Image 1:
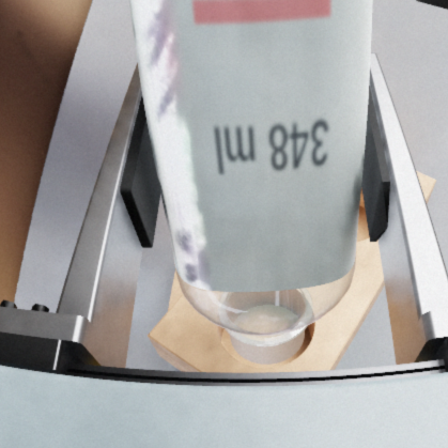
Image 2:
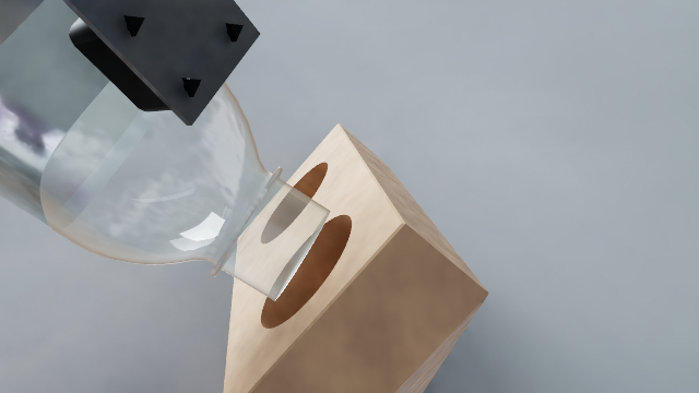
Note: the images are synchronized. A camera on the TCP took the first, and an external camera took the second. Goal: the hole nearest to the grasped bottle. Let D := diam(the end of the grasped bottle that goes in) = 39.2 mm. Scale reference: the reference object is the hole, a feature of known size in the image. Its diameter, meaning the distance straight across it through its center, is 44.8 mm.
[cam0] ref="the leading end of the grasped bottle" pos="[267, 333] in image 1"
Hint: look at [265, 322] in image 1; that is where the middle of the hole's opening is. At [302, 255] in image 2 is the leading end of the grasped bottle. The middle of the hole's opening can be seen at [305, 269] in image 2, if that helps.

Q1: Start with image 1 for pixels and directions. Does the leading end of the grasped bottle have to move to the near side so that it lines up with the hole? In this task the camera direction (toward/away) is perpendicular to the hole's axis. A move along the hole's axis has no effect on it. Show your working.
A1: Image 1: leading end at [267, 333], hole at [265, 322]
Image 2: leading end at [302, 255], hole at [305, 269]
Let g be the gap along the axis, d the offset away from image 1's camera, and s the offset to the right in image 1
s ≈ 0.5 mm
In image 1 it looks -5.1 mm out along the axis: 0.36 g + 0.93 d = -5.1
In image 2 it looks 3.4 mm out along the axis: 0.96 g + 0.28 d + 0.1 s = 3.4
Solving: g = 5.7 mm, d = -7.7 mm
Answer: no

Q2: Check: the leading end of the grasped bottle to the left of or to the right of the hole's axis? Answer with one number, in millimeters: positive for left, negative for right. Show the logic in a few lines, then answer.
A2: Leading end at [267, 333], hole at [265, 322]
Gap along the axis ≈ 5.7 mm
Pushed straight in, it lands at [267, 337]
Its miss has a component of 1.1 px right
Scale that way ≈ 2.21 px/mm
Offset = 1.1 / 2.21 = 0.5 mm
Answer: -0.5

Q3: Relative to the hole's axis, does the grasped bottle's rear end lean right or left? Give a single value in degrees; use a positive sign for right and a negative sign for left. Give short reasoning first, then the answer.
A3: Leading end at [267, 333]
50 mm back along its center line: [262, 260]
If it were straight, that would be at [266, 288]
The difference has a component of 3.1 px left
At about 2.72 px/mm, that's 3.1 / 2.72 = 1.1 mm
Its rear end leans asin(1.1 / 50) = 1° that way, so its leading end points right
Answer: -1

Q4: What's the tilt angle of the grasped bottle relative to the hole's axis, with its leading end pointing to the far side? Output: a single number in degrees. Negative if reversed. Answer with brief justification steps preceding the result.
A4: If it were straight, the grasped bottle would be seen about 20° from end-on
It's seen about 34° from end-on
Its rear end leans 34 - 20 = 14° to the far side, so its leading end points to the near side
Answer: -14
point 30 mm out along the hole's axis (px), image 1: [265, 297]
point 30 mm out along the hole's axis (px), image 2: [232, 213]
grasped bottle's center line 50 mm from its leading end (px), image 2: [164, 170]
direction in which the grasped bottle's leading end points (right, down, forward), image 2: [0.85, 0.53, 0.07]
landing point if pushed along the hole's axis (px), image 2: [316, 266]

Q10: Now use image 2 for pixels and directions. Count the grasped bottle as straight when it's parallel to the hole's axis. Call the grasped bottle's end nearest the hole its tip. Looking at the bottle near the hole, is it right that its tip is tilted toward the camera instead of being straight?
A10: Yes
